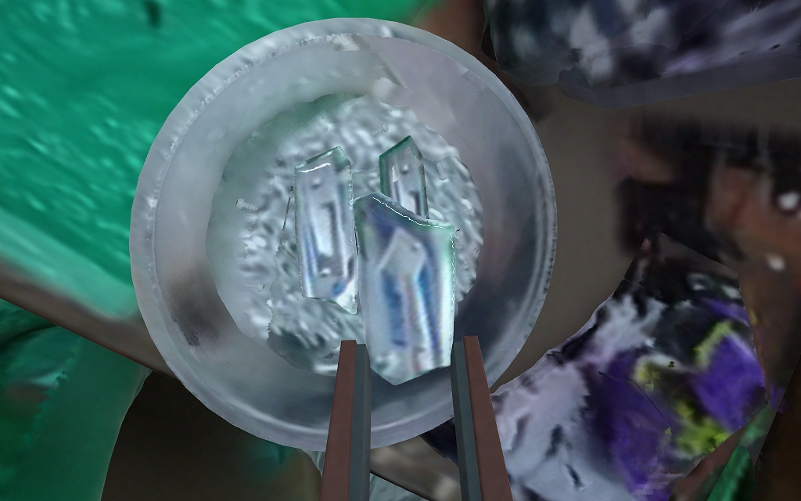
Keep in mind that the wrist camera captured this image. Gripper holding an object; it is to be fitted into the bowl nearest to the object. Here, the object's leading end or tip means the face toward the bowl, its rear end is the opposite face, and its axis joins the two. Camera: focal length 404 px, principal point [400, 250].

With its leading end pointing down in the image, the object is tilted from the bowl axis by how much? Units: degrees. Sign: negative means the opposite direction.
-1
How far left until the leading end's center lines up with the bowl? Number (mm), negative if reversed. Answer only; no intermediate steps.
5.9
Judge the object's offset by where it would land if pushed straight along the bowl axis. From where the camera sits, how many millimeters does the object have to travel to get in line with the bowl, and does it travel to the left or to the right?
5.9 mm, to the left
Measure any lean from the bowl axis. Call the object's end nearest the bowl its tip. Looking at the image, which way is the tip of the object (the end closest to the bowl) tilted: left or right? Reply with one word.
right
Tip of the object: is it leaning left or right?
Right.
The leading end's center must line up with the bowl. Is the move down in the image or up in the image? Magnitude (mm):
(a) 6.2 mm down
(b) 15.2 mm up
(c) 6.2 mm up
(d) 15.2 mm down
b
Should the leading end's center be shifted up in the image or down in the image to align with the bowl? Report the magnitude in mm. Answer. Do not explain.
15.2 mm up
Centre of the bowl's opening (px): [377, 252]
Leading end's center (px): [406, 305]
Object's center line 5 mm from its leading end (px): [406, 311]
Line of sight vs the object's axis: 19°
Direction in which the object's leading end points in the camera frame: [-0.01, -0.20, 0.98]
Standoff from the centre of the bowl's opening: 13.1 mm
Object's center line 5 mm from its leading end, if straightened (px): [411, 310]
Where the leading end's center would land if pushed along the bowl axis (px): [394, 294]
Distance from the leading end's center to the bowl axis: 16.3 mm
